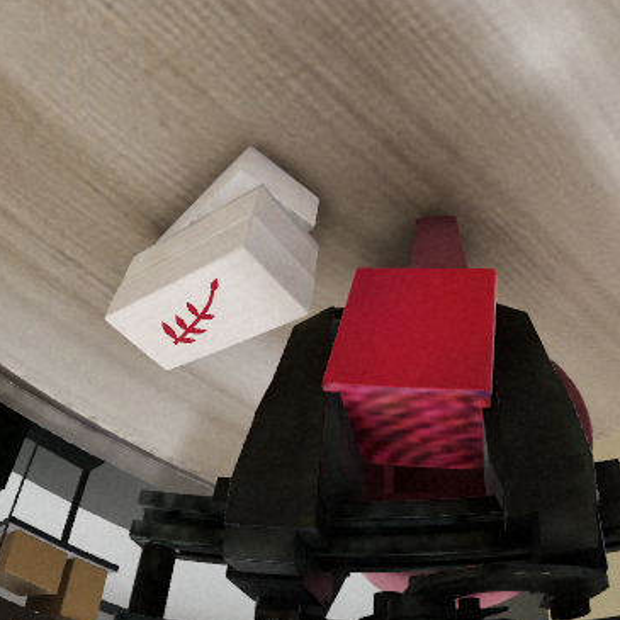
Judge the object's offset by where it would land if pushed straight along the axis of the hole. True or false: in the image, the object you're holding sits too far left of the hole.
True
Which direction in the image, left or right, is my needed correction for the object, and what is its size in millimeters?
Right, 3.5 mm
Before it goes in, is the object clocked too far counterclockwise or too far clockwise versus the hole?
clockwise
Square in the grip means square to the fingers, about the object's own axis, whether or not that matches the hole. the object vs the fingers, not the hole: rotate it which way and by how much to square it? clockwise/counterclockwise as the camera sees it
counterclockwise, 7.8°
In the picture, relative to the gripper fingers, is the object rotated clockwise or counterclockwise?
It's rotated clockwise.
